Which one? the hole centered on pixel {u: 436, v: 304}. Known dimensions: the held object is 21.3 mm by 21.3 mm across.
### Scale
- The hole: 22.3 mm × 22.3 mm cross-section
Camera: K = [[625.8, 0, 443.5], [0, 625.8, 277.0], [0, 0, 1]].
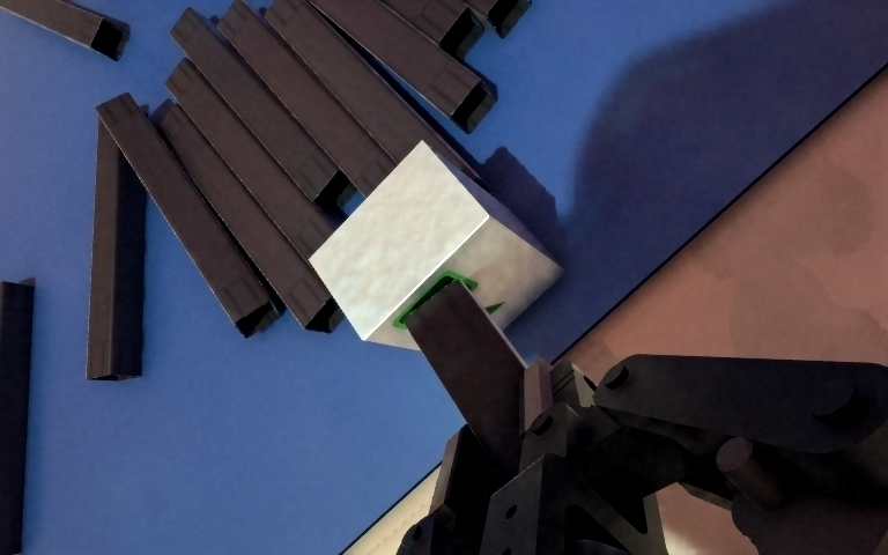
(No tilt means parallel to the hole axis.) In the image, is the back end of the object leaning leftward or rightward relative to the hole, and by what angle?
Leftward, 2°
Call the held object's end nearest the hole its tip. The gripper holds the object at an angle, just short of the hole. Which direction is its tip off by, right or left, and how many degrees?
Right, 2 degrees
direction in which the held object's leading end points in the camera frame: [-0.50, -0.69, 0.53]
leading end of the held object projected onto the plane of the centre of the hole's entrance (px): (426, 290)
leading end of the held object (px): (442, 311)
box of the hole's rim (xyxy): [396, 274, 474, 330]
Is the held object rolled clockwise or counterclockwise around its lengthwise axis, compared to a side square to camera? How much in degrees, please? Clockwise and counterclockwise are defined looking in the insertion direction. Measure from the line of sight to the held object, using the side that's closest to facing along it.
6 degrees counterclockwise
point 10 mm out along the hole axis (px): (453, 326)
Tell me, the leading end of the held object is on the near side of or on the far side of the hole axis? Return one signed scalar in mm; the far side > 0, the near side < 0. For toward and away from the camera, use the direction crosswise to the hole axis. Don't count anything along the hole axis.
-13
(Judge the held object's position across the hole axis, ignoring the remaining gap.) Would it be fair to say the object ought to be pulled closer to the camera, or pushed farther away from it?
pushed
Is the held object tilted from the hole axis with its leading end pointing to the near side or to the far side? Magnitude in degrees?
6 degrees to the far side
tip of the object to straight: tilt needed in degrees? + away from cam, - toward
-6°
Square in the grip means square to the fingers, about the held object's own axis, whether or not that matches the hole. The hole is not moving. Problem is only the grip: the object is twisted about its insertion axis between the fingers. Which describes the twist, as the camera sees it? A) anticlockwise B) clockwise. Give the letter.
B
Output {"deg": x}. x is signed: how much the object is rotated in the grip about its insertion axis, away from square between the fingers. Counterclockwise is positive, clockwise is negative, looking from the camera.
{"deg": -14}
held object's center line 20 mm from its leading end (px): (476, 360)
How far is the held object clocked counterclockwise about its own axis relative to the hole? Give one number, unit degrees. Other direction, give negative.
-10
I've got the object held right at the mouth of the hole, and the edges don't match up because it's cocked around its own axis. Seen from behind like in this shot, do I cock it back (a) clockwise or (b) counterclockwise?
b
